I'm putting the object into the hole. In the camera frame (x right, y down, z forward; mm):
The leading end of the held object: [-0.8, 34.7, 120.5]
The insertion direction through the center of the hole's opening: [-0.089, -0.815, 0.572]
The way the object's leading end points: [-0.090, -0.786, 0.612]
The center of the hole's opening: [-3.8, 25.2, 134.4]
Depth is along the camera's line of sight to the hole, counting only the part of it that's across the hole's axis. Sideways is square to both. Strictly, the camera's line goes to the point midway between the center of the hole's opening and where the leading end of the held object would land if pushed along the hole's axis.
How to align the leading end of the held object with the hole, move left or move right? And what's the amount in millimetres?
left, 2 mm

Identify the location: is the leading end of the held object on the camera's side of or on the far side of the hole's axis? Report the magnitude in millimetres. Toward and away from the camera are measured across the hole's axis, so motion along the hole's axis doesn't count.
camera's side, 6 mm

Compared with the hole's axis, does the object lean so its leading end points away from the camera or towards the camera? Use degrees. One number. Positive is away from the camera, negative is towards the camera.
3
